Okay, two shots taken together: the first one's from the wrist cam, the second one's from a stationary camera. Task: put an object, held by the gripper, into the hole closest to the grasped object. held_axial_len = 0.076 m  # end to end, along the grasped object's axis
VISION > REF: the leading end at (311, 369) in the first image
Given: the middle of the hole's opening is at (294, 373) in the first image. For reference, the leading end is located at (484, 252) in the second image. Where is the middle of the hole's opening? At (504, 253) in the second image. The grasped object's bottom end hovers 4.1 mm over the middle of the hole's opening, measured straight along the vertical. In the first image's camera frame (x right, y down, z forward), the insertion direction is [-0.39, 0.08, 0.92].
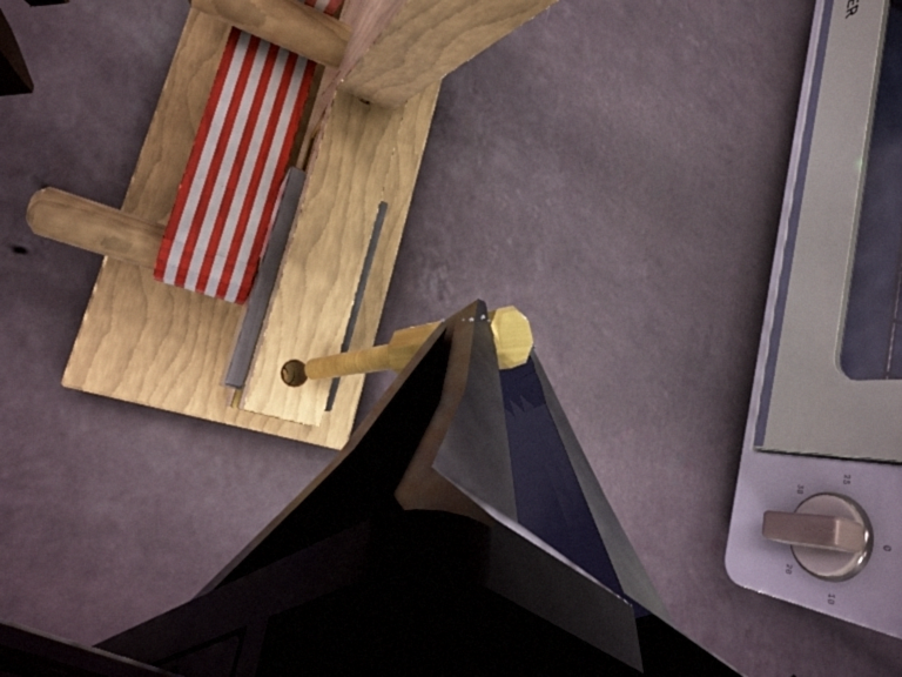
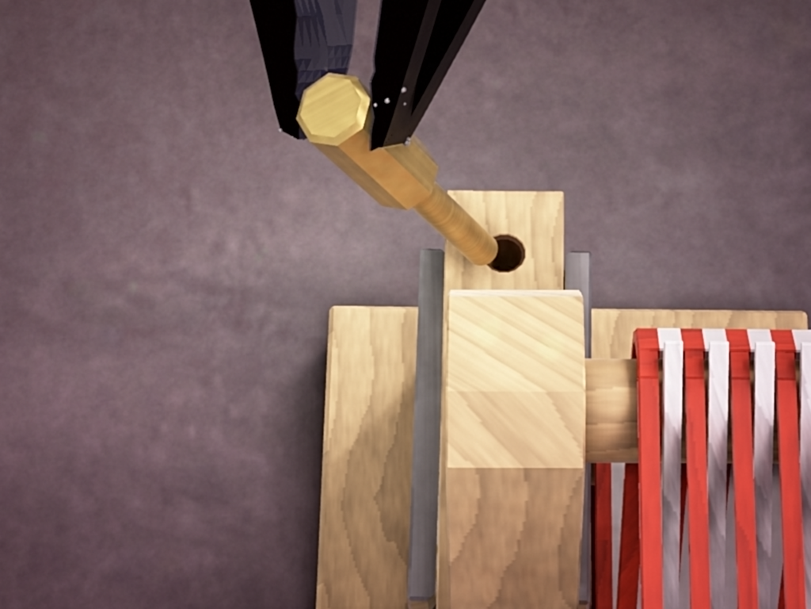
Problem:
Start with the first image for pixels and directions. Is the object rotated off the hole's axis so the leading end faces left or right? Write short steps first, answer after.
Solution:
Leading end at (311, 369)
50 mm back along its center line: (428, 350)
If it were straight, that would be at (359, 360)
The difference has a component of 72.9 px right
At about 4.44 px/mm, that's 72.9 / 4.44 = 16.4 mm
Its back end leans asin(16.4 / 50) = 19° that way, so its leading end points left
=> Left
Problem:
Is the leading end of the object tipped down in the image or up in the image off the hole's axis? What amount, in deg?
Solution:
Down, 3 degrees
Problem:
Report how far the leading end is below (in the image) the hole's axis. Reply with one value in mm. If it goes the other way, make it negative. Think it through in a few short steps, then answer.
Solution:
Leading end at (311, 369), hole at (294, 373)
Gap along the axis ≈ 4.1 mm
Pushed straight in, it lands at (308, 370)
Its miss has a component of 3.1 px up in the image
Scale that way ≈ 3.55 px/mm
Offset = 3.1 / 3.55 = 0.9 mm
=> -0.9
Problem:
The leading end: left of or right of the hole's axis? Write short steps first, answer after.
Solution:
Leading end at (311, 369), hole at (294, 373)
Gap along the axis ≈ 4.1 mm
Pushed straight in, it lands at (308, 370)
Its miss has a component of 13.9 px right
Scale that way ≈ 3.57 px/mm
Offset = 13.9 / 3.57 = 3.9 mm
=> Right
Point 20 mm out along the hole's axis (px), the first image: (308, 370)
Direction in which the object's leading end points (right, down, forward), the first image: [-0.67, 0.12, 0.73]
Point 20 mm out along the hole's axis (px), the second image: (504, 203)
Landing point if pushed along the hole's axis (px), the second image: (484, 262)
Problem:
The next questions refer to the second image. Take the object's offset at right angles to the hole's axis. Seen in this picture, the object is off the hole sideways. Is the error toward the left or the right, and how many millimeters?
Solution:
Toward the left, 3.6 mm
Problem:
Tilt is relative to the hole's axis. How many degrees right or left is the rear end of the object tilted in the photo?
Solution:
18° left.
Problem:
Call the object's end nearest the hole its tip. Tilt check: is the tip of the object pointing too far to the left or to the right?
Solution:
right
